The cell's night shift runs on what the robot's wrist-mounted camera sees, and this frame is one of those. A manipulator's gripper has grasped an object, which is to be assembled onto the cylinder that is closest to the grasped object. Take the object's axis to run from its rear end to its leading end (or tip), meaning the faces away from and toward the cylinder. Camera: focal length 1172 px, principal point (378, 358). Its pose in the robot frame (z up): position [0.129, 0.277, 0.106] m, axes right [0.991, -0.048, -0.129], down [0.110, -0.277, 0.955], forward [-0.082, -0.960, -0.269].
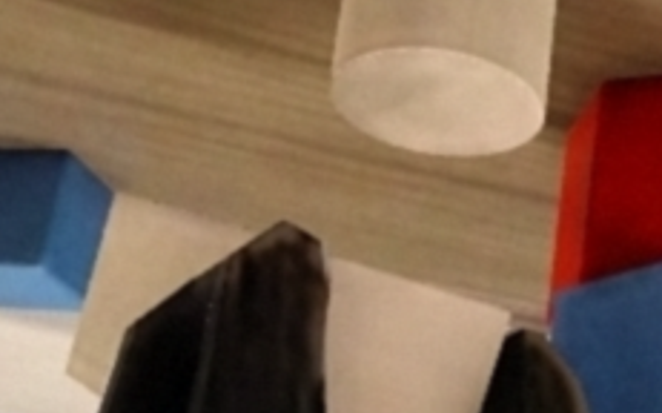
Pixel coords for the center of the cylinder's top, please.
(436, 109)

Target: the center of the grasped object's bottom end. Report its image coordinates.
(294, 244)

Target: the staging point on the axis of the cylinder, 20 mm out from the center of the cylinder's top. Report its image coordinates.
(418, 246)

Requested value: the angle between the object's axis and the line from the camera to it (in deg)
89 degrees

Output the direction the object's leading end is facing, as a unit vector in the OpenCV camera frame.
[0.30, -0.95, -0.06]

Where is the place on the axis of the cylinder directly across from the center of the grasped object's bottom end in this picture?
(419, 240)

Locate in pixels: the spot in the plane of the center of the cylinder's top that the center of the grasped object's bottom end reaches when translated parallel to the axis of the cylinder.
(314, 119)

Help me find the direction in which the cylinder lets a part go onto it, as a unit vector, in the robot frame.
[0.00, 0.00, -1.00]

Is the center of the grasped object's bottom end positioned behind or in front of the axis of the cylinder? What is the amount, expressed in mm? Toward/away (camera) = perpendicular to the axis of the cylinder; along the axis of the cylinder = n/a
Behind, 8 mm

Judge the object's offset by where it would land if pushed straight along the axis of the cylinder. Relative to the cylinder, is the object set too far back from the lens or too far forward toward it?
Too far back from the lens, 8 mm.

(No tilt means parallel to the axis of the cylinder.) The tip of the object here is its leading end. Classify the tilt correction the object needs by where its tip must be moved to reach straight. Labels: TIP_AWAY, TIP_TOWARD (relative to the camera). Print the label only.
TIP_AWAY

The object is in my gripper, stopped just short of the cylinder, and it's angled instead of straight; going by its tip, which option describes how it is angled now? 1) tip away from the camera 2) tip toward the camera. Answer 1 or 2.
2

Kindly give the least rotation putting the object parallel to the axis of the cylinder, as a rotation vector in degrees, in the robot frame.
[-18, 11, 0]

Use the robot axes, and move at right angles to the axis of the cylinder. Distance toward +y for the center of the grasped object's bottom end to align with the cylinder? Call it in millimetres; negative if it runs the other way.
6

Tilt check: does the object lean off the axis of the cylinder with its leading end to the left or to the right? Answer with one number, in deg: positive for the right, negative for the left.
9

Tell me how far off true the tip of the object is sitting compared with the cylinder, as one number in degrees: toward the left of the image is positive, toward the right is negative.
-9°
